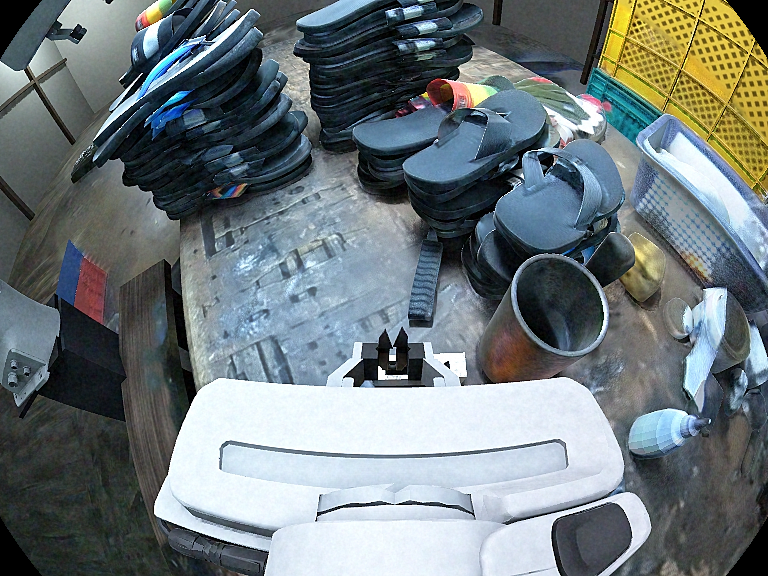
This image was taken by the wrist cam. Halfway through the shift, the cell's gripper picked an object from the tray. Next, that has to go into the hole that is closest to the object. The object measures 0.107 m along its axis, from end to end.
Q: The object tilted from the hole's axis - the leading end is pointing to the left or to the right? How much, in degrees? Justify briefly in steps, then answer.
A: Leading end at (391, 367)
50 mm back along its center line: (392, 354)
If it were straight, that would be at (388, 349)
The difference has a component of 3.9 px to the right
At about 1.49 px/mm, that's 3.9 / 1.49 = 2.6 mm
Its rear end leans asin(2.6 / 50) = 3° that way, so its leading end points to the left
So: 3° left
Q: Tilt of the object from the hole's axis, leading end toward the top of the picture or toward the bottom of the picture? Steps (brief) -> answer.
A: Leading end at (391, 367)
50 mm back along its center line: (392, 354)
If it were straight, that would be at (388, 349)
The difference has a component of 4.3 px toward the bottom of the picture
At about 1.42 px/mm, that's 4.3 / 1.42 = 3.0 mm
Its rear end leans asin(3.0 / 50) = 3° that way, so its leading end points toward the top of the picture
So: Up
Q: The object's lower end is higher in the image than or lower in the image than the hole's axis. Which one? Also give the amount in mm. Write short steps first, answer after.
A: Leading end at (391, 367), hole at (399, 367)
Gap along the axis ≈ 7.4 mm
Pushed straight in, it lands at (392, 370)
Its miss has a component of 2.2 px toward the bottom of the picture
Scale that way ≈ 1.13 px/mm
Offset = 2.2 / 1.13 = 1.9 mm
So: 1.9 mm lower
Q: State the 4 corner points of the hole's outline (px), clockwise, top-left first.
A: (385, 361), (412, 360), (412, 374), (385, 374)
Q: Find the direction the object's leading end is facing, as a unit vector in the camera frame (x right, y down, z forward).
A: [0.02, 0.43, 0.90]
